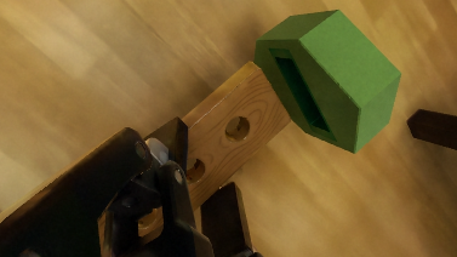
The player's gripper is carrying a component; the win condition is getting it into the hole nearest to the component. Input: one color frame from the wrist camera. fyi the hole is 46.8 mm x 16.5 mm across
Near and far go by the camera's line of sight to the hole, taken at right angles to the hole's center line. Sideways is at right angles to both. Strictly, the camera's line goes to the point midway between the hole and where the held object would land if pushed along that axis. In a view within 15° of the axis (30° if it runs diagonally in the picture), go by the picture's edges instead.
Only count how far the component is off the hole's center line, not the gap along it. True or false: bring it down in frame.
True
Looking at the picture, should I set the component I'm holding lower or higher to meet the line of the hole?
lower
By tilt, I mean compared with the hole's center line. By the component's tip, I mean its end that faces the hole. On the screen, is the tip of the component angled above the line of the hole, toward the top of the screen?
Yes
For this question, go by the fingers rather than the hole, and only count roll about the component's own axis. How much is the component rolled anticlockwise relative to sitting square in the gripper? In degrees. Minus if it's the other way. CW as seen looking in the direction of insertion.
-9.3
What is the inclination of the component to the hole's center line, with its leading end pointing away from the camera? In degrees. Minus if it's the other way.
-6.1
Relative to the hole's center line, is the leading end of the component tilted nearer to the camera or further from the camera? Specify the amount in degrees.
Nearer, 6.1°
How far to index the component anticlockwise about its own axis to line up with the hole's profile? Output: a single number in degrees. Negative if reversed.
12.5
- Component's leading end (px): (273, 89)
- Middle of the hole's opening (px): (302, 94)
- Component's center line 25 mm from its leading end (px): (238, 121)
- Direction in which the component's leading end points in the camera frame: [0.75, -0.64, 0.16]
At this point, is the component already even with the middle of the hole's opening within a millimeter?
No
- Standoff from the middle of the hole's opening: 11 mm
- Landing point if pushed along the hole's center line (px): (289, 77)
